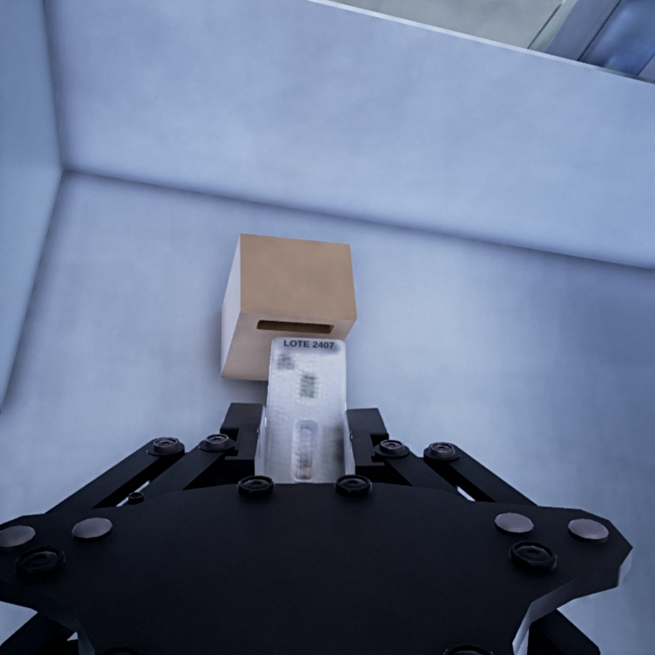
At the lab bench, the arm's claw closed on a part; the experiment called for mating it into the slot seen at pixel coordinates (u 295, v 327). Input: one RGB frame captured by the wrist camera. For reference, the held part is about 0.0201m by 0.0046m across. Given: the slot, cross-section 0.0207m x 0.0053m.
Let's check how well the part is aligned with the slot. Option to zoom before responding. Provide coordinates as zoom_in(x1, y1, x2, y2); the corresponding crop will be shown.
zoom_in(190, 310, 450, 570)
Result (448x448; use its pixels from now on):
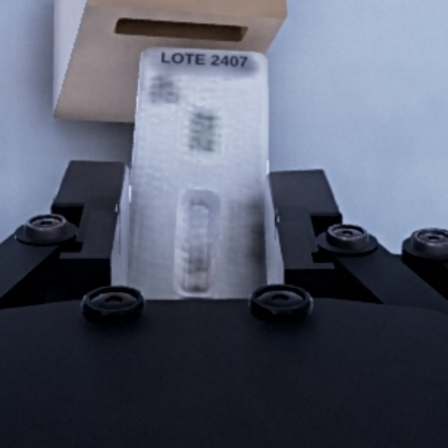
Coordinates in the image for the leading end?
(204, 56)
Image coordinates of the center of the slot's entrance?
(181, 30)
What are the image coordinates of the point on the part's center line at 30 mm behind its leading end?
(197, 223)
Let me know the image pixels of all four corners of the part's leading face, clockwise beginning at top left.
(141, 44), (267, 51), (265, 68), (141, 61)
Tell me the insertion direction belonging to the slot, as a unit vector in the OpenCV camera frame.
[-0.07, -0.88, 0.47]
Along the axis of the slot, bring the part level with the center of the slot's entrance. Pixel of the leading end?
(203, 46)
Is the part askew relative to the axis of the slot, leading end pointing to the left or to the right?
right
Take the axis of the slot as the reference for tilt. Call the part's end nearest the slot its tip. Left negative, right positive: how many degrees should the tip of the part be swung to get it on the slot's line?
-5°
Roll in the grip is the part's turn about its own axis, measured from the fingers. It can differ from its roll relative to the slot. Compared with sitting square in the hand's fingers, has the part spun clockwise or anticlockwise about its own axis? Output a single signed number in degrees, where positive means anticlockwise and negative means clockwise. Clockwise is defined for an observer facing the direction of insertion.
-1
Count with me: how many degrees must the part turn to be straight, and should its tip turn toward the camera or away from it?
10 degrees, toward the camera.
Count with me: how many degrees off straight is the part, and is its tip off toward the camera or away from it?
10 degrees, away from the camera.
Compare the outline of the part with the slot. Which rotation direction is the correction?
Clockwise
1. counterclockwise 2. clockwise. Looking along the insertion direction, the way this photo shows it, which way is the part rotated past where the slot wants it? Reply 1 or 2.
1
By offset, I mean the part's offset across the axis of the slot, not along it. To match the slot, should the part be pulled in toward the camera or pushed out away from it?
Pulled in
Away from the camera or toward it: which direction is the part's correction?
Toward the camera.
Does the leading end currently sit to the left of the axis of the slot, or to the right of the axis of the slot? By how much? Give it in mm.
right, 3.4 mm
